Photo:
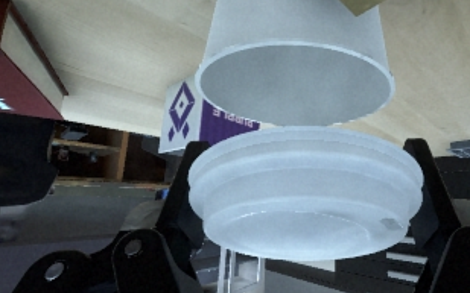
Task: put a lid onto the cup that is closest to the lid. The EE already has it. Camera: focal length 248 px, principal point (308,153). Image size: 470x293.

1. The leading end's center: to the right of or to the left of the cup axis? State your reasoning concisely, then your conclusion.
Leading end at (306,198), cup at (296,99)
Gap along the axis ≈ 39.6 mm
Pushed straight on, it lands at (307,99)
Its miss has a component of 11.1 px to the right
Scale that way ≈ 2.44 px/mm
Offset = 11.1 / 2.44 = 4.5 mm
Final answer: right
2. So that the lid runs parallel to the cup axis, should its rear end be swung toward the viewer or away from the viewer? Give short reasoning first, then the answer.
If it were straight, the lid would be seen about 89° from end-on
It's seen about 65° from end-on
Its rear end leans 89 - 65 = 24° toward the viewer, so its leading end points away from the viewer
Final answer: away
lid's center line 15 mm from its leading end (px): (305,238)
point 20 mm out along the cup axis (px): (295,147)
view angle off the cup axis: 67°
